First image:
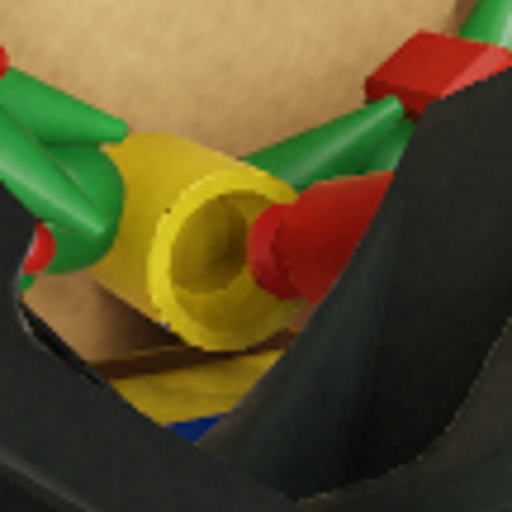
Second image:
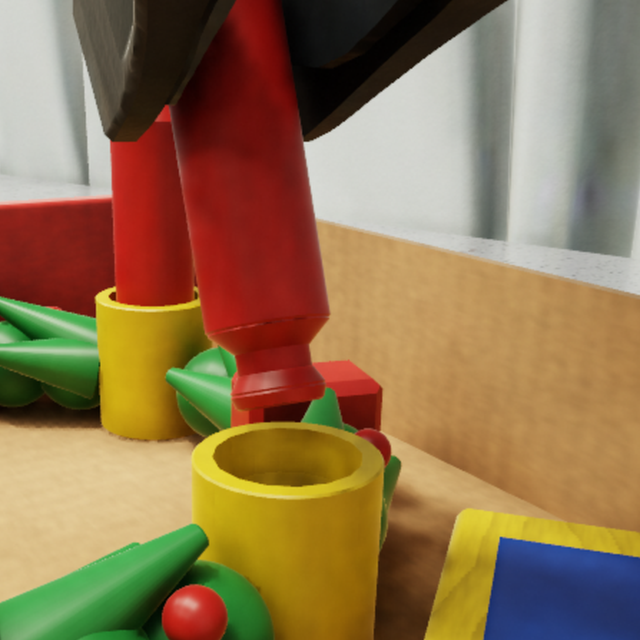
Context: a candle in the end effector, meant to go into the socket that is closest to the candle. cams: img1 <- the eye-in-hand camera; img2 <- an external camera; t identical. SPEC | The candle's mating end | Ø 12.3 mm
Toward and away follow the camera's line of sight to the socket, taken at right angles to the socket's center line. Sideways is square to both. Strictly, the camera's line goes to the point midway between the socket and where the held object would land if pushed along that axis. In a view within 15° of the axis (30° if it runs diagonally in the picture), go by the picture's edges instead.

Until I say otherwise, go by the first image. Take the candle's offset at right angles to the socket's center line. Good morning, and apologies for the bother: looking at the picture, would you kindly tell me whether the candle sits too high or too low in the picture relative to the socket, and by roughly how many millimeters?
Too high, by 4 mm
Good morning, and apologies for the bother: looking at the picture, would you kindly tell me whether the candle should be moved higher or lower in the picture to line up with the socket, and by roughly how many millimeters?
Lower, by 4 mm
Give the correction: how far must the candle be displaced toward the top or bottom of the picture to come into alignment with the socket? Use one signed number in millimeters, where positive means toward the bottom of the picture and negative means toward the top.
+4 mm
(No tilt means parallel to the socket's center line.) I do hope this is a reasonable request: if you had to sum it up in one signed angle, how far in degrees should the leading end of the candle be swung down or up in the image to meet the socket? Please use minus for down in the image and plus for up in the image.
+21°
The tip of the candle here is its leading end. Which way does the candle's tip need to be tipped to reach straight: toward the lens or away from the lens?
Away from the lens, by 5°.
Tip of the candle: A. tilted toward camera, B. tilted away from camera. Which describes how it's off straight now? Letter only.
A
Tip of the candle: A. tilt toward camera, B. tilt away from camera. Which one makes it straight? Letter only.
B
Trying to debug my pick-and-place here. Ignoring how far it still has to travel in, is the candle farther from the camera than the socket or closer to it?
Farther
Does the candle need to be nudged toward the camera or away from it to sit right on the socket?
Toward it
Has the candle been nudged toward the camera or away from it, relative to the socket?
Away from it
